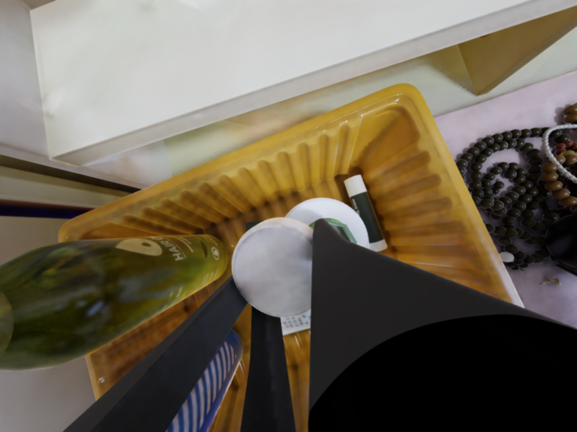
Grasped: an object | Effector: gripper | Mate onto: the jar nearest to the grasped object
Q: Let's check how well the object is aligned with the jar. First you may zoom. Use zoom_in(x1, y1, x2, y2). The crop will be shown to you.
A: zoom_in(170, 150, 380, 360)
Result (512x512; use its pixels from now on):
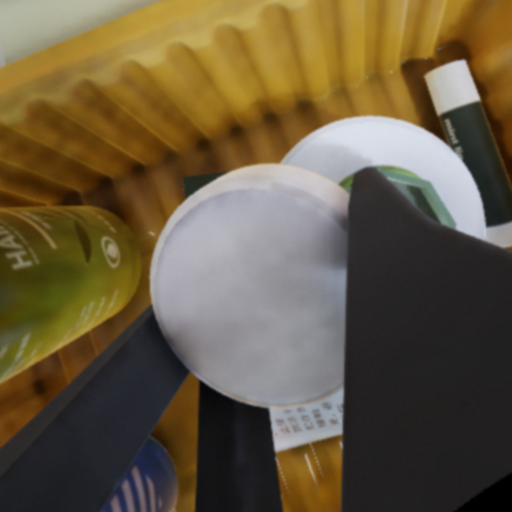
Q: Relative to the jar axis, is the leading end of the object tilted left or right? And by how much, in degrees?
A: 8° right
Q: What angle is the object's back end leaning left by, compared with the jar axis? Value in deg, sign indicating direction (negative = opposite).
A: 8
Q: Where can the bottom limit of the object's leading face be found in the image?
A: (283, 371)
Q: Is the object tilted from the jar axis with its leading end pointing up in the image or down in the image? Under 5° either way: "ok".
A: up
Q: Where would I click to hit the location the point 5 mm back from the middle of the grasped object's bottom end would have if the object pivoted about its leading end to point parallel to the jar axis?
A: (273, 276)
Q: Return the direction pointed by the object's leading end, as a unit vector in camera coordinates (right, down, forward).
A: [0.22, -0.15, 0.97]
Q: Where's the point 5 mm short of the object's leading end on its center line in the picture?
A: (268, 284)
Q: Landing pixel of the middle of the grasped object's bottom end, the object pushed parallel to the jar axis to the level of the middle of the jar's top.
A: (292, 247)
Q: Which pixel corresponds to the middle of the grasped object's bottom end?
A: (277, 270)
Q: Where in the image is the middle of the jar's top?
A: (391, 233)
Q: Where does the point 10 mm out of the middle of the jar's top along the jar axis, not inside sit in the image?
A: (399, 237)
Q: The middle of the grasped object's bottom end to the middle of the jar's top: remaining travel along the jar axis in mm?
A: Hard to tell when looking along the axis: probably 24 to 35 mm. A look from the side would settle it.
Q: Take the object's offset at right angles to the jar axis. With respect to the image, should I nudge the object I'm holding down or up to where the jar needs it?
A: up
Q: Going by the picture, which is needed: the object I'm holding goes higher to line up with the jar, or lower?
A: higher
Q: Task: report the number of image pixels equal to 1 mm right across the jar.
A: 4.9
